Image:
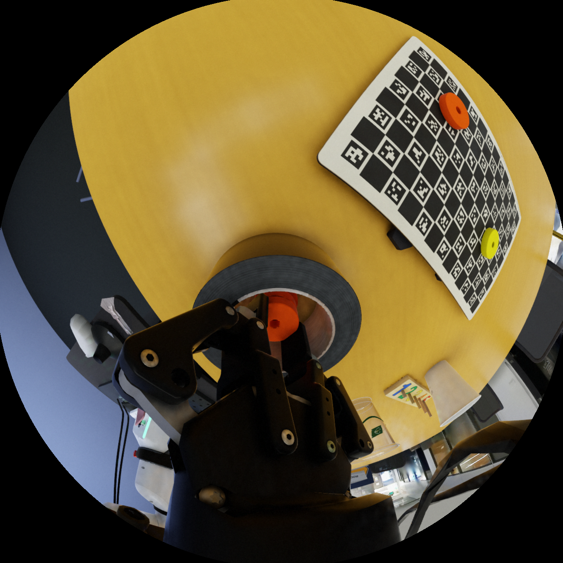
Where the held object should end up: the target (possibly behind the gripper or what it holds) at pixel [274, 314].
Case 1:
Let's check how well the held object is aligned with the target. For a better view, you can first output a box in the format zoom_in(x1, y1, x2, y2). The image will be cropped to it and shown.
zoom_in(240, 260, 340, 360)
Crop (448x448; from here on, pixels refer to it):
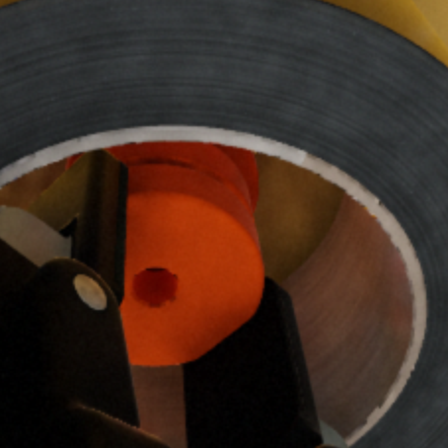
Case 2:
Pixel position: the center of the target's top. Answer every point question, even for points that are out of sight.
(154, 243)
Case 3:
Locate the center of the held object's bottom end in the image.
(154, 252)
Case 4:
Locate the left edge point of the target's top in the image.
(50, 246)
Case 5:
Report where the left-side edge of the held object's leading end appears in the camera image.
(50, 254)
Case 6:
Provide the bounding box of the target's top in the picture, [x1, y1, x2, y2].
[51, 156, 256, 318]
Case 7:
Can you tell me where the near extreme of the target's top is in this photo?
(150, 155)
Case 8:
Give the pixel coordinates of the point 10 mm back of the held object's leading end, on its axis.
(155, 287)
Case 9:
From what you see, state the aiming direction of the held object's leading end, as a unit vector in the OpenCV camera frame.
[-0.04, -0.42, 0.91]
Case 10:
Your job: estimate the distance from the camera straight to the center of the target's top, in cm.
15.5 cm
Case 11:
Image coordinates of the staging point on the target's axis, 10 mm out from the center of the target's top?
(155, 280)
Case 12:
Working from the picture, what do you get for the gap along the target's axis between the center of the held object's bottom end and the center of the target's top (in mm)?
3
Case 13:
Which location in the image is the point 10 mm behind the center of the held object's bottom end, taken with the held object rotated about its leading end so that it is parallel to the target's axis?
(156, 290)
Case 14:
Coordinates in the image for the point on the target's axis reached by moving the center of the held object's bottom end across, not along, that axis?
(154, 252)
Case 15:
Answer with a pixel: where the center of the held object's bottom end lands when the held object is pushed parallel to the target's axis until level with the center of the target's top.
(154, 243)
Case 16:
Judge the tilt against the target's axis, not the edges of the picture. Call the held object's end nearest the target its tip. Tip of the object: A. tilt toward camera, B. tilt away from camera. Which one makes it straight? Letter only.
A
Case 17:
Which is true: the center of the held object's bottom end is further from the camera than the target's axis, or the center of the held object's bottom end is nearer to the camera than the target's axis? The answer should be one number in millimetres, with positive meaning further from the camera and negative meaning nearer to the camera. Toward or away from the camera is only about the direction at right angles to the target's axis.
0
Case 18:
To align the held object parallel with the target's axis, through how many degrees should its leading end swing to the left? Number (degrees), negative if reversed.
1
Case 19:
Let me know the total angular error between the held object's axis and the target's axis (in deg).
3
